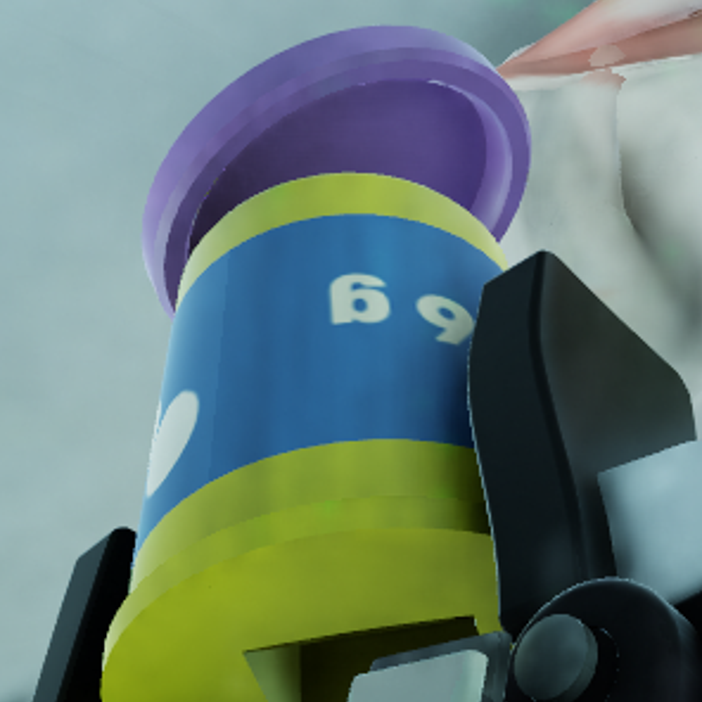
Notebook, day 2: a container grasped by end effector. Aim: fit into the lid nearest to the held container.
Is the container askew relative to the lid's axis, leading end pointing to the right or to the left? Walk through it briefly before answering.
Leading end at [345, 298]
30 mm back along its center line: [356, 523]
If it were straight, that would be at [464, 516]
The difference has a component of 95.9 px to the left
At about 10.47 px/mm, that's 95.9 / 10.47 = 9.2 mm
Its rear end leans asin(9.2 / 30) = 18° that way, so its leading end points to the right
=> right
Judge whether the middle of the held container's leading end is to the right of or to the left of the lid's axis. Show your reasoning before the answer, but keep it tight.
Leading end at [345, 298], lid at [354, 224]
Gap along the axis ≈ 13.2 mm
Pushed straight in, it lands at [303, 221]
Its miss has a component of 42.7 px to the left
Scale that way ≈ 8.21 px/mm
Offset = 42.7 / 8.21 = 5.2 mm
=> left
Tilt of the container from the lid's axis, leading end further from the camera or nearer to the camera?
further
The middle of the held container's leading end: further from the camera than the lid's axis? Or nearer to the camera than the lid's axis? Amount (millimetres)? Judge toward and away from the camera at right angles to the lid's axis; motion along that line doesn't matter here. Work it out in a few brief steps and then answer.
Leading end at [345, 298], lid at [354, 224]
Gap along the axis ≈ 13.2 mm
Pushed straight in, it lands at [303, 221]
Its miss has a component of 28.6 px nearer to the camera
Scale that way ≈ 5.33 px/mm
Offset = 28.6 / 5.33 = 5.4 mm
=> 5.4 mm nearer
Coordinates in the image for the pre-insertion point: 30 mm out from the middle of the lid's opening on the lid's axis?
[463, 410]
